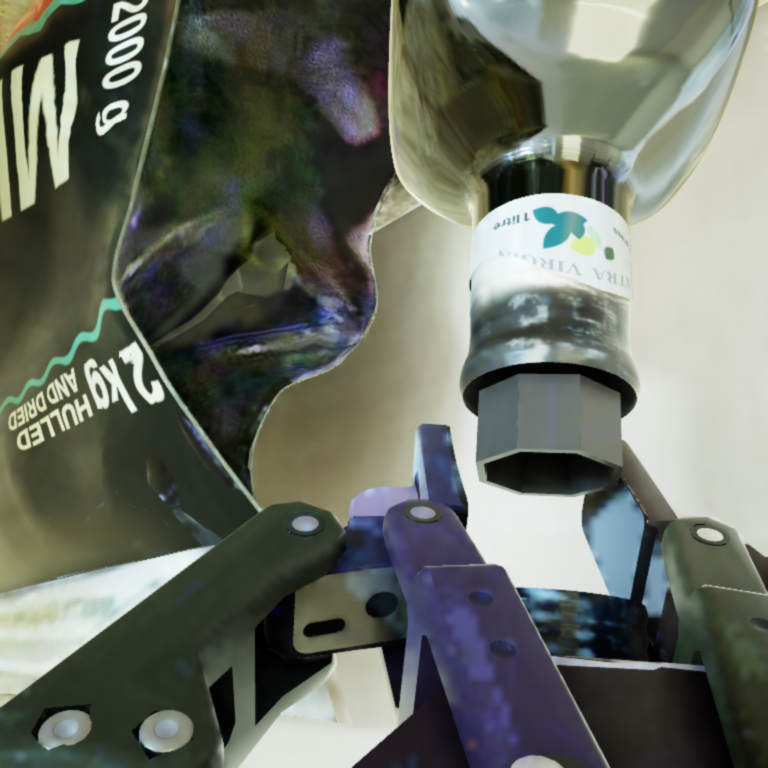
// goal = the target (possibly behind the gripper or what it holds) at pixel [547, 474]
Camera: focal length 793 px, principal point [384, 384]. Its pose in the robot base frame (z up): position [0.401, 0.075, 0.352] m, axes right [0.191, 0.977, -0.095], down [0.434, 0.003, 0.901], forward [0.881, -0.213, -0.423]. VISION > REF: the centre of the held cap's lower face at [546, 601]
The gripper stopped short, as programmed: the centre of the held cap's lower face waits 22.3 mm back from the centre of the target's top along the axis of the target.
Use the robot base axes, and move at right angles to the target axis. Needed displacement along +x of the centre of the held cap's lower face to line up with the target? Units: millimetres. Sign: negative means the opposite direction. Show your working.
Move right ≈ -0.1 mm, along [0.01, 1.00, 0.00]
Move to the far side ≈ -0.9 mm, along [1.00, -0.01, 0.00]
x: -0.1 × 0.01 + -0.9 × 1.0 = -0.9 mm
Final answer: -0.9

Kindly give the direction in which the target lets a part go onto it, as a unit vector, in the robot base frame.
[0.00, 0.00, -1.00]

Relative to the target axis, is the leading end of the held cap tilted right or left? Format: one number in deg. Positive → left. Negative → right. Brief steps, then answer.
Leading end at [546, 601]
10 mm back along its center line: [546, 664]
If it were straight, that would be at [546, 663]
The difference has a component of 0.4 px left
At about 6.23 px/mm, that's 0.4 / 6.23 = 0.1 mm
Its back end leans asin(0.1 / 10) = 1° that way, so its leading end points right
Final answer: -1

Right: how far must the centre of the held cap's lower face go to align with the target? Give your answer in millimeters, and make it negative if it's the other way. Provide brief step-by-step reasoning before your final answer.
Leading end at [546, 601], target at [547, 474]
Gap along the axis ≈ 22.3 mm
Pushed straight on, it lands at [548, 476]
Its miss has a component of 0.8 px right
Scale that way ≈ 5.65 px/mm
Offset = 0.8 / 5.65 = 0.1 mm
Final answer: -0.1

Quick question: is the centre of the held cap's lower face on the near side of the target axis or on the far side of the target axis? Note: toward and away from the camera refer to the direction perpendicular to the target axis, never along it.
Far side

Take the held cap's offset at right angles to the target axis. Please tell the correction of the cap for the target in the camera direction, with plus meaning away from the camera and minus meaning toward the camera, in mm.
-0.9 mm

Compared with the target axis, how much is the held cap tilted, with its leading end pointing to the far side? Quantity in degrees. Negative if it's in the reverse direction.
-4

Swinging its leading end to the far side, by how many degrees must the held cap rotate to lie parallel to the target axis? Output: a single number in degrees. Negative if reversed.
4

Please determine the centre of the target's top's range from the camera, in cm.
14.7 cm

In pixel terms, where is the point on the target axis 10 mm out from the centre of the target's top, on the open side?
[546, 529]

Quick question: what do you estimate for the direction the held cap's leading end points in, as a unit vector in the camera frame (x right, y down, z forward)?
[0.09, -0.93, 0.36]

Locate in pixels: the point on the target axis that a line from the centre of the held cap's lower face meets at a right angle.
[546, 600]
